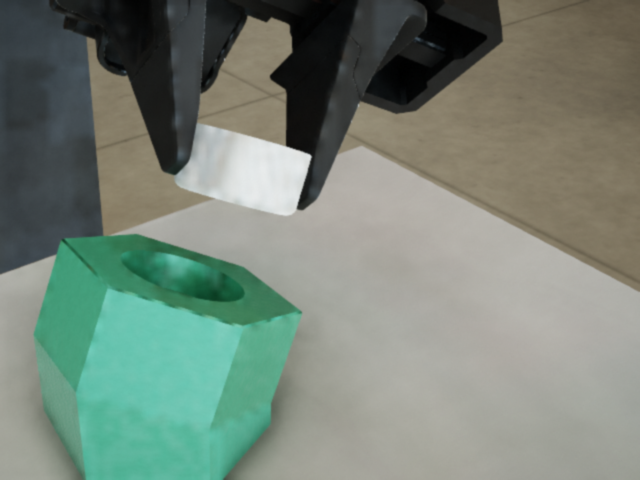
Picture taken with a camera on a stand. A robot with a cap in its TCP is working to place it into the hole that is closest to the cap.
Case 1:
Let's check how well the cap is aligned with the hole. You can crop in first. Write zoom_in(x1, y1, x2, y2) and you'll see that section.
zoom_in(90, 100, 400, 410)
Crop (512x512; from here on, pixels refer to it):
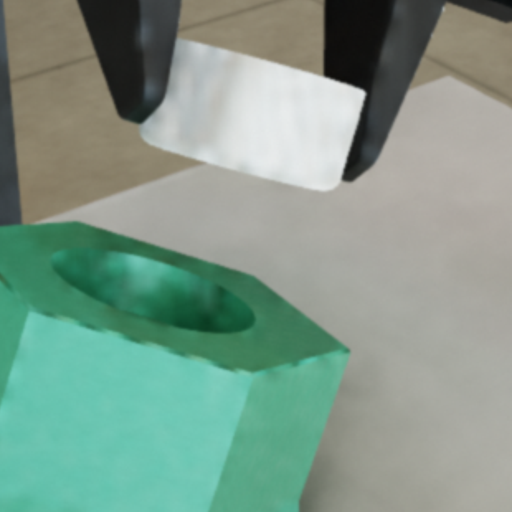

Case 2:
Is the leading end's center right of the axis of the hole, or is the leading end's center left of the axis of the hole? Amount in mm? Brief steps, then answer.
Leading end at [238, 167], hole at [156, 289]
Gap along the axis ≈ 27.4 mm
Pushed straight in, it lands at [193, 306]
Its miss has a component of 40.4 px right
Scale that way ≈ 5.42 px/mm
Offset = 40.4 / 5.42 = 7.5 mm
Answer: Right, 7.5 mm

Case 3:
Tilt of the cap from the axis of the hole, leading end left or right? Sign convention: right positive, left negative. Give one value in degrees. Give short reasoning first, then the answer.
Leading end at [238, 167]
10 mm back along its center line: [252, 114]
If it were straight, that would be at [255, 115]
The difference has a component of 2.9 px left
At about 5.56 px/mm, that's 2.9 / 5.56 = 0.5 mm
Its tail end leans asin(0.5 / 10) = 3° that way, so its leading end points right
Answer: 3

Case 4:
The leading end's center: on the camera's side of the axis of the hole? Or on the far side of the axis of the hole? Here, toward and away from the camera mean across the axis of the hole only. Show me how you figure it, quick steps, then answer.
Leading end at [238, 167], hole at [156, 289]
Gap along the axis ≈ 27.4 mm
Pushed straight in, it lands at [193, 306]
Its miss has a component of 4.9 px towards the camera
Scale that way ≈ 1.44 px/mm
Offset = 4.9 / 1.44 = 3.4 mm
Answer: Camera's side

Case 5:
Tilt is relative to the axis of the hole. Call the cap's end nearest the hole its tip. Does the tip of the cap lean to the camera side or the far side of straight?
It leans to the camera side, by 8°.

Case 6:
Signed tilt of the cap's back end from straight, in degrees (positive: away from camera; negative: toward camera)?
+8°
